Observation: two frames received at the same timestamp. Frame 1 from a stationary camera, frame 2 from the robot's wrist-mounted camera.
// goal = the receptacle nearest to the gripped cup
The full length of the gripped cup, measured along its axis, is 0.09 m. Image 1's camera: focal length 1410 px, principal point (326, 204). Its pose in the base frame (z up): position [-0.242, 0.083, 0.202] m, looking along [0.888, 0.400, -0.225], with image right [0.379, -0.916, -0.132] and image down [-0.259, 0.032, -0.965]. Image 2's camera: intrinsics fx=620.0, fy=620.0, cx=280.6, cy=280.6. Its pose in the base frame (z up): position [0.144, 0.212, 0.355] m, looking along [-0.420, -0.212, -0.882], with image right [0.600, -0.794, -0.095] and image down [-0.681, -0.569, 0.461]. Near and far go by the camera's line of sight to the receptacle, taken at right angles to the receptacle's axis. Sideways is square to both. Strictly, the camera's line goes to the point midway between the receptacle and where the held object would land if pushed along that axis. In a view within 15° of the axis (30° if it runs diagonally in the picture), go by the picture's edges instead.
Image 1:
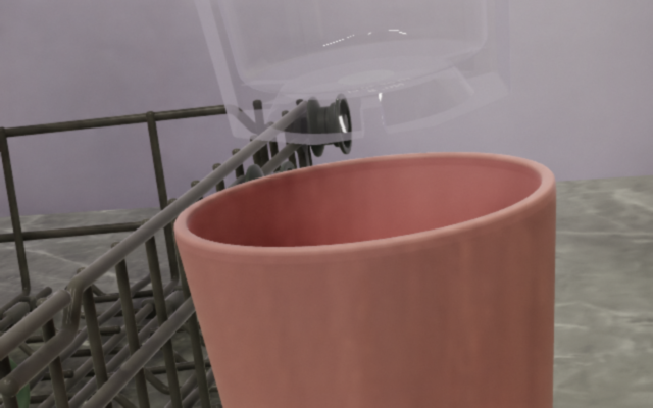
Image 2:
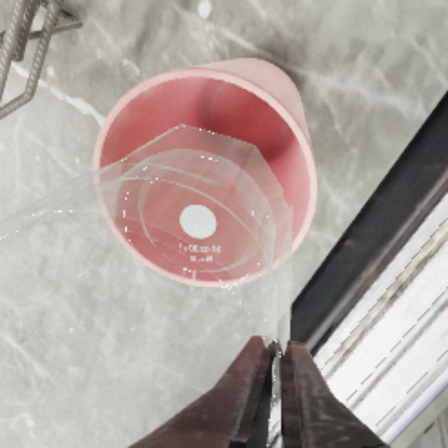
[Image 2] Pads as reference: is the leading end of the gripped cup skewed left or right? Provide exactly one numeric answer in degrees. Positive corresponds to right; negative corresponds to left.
6
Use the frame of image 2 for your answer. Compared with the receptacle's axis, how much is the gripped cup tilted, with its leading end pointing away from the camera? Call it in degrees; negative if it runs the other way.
-4
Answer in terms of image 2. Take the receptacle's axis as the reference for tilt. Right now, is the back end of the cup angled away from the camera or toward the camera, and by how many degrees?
Away from the camera, 4 degrees
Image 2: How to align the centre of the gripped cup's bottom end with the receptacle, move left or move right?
left
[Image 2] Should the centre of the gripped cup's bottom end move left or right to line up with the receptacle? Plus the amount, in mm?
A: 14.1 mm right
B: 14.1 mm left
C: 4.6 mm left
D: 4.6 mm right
C
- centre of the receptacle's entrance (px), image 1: (362, 195)
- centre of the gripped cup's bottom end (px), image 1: (370, 104)
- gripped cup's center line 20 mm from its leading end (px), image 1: (356, 17)
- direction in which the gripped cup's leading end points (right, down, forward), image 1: [0.15, 0.95, 0.28]
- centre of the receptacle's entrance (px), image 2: (203, 187)
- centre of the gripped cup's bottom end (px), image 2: (202, 214)
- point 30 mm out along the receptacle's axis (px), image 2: (185, 216)
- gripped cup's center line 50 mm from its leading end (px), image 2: (160, 286)
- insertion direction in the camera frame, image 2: [0.09, -0.46, 0.88]
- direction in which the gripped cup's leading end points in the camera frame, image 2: [0.13, -0.51, 0.85]
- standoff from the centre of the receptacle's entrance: 21.1 mm
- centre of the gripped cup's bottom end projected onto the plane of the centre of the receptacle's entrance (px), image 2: (213, 194)
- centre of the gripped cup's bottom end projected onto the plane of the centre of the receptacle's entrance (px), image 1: (381, 194)
